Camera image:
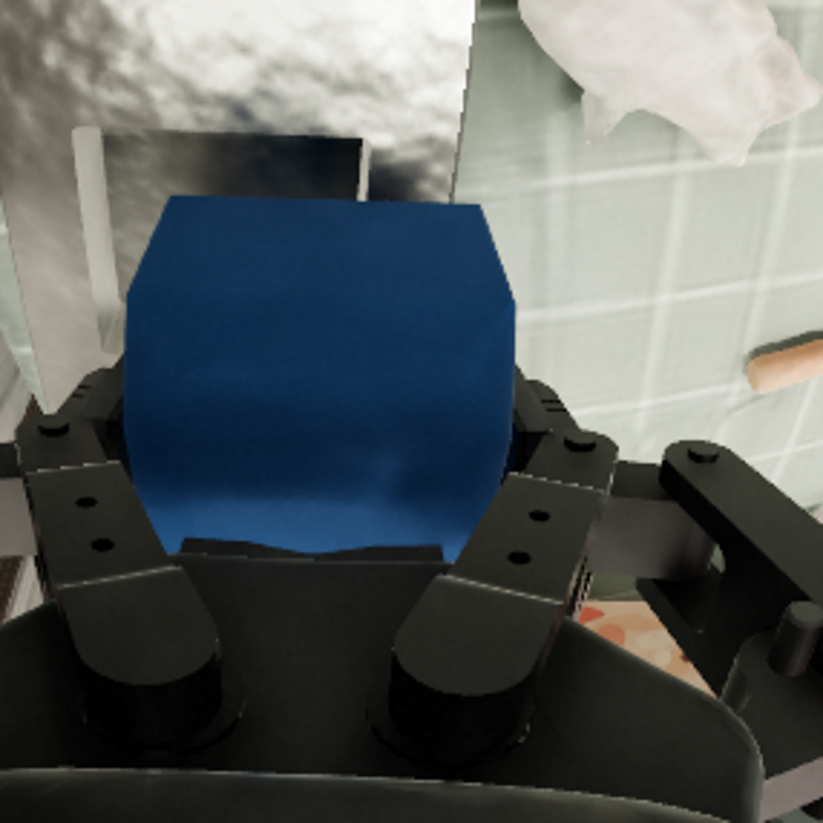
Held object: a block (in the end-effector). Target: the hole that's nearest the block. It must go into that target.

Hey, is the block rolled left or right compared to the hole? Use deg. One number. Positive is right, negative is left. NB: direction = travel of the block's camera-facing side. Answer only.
-1

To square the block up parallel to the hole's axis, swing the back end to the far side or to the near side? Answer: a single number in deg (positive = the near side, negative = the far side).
-4

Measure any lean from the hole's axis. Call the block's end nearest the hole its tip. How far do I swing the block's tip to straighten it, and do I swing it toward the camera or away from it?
4°, toward the camera

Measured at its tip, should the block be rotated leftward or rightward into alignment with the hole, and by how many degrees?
Leftward, 2°

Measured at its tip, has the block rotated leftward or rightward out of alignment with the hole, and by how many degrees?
Rightward, 2°

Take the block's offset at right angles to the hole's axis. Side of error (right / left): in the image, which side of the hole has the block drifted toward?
Right

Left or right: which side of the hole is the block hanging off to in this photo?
right

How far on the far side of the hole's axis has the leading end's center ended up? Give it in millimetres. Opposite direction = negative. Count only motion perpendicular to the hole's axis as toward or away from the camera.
3
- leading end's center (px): (321, 329)
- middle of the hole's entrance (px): (220, 258)
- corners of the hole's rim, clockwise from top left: (71, 127), (371, 138), (350, 366), (102, 353)
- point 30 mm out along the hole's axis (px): (205, 341)
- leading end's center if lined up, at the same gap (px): (211, 309)
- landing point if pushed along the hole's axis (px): (321, 277)
